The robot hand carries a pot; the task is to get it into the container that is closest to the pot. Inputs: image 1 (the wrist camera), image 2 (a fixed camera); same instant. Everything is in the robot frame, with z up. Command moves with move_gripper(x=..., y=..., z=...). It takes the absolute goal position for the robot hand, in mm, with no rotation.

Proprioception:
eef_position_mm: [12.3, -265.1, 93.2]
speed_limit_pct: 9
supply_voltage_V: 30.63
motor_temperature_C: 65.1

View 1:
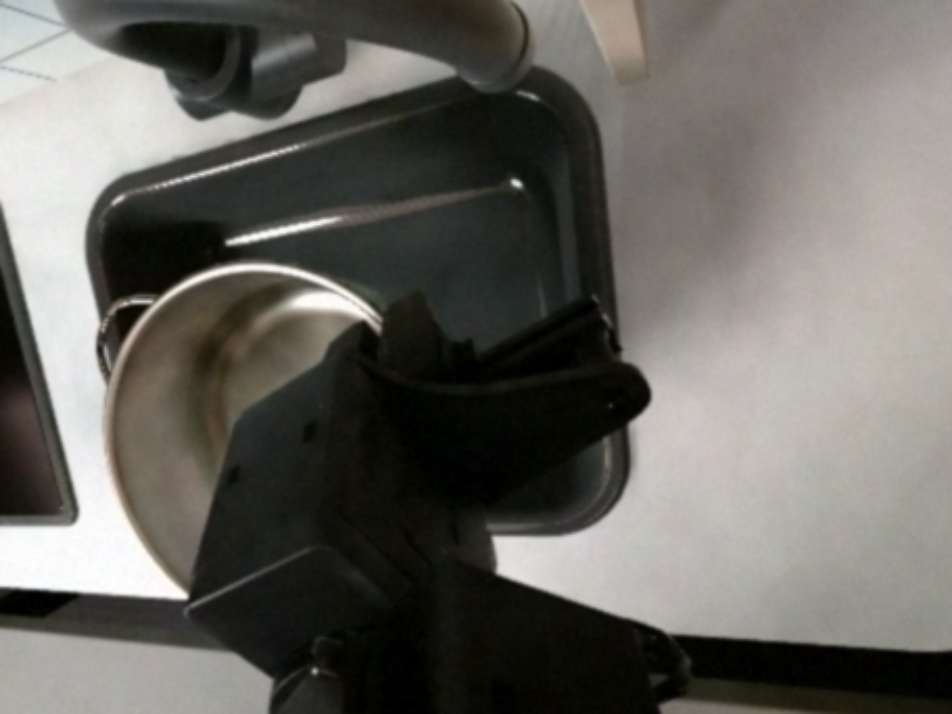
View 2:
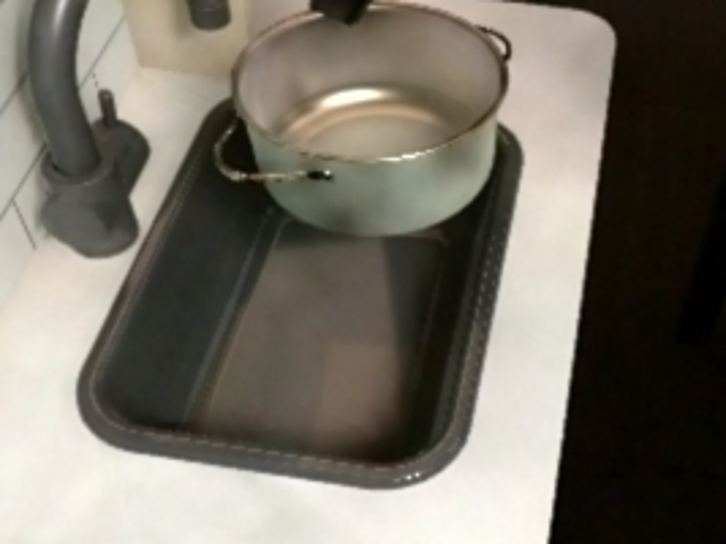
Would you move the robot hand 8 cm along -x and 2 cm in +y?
move_gripper(x=-67.7, y=-245.1, z=93.2)
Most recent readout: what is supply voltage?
30.63 V
